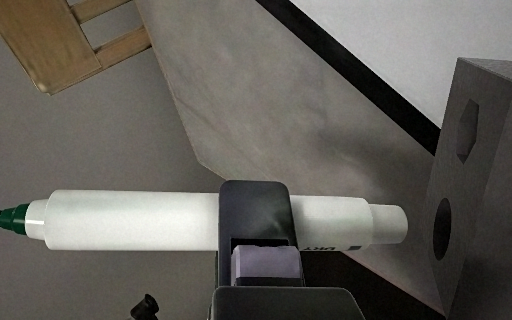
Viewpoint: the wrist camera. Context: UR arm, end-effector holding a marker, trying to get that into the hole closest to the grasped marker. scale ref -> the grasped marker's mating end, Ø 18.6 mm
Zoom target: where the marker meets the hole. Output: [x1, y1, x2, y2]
[250, 70, 500, 320]
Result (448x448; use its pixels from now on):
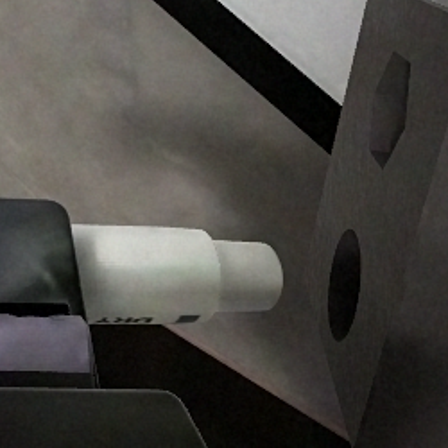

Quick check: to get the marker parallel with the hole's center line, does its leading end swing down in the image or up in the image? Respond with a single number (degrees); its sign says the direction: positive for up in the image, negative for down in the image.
-7.8

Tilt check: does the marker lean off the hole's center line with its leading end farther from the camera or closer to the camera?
Farther

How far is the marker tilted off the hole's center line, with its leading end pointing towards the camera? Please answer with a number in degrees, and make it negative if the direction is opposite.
-20.9
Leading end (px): [267, 276]
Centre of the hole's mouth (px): [343, 284]
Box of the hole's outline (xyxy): [328, 228, 360, 341]
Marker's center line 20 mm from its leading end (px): [171, 275]
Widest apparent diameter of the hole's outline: 113 px
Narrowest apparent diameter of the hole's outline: 31 px
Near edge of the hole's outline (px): [359, 287]
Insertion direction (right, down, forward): [0.97, 0.13, -0.22]
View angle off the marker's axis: 60.5°
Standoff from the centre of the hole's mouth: 14.1 mm
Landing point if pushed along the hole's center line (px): [343, 288]
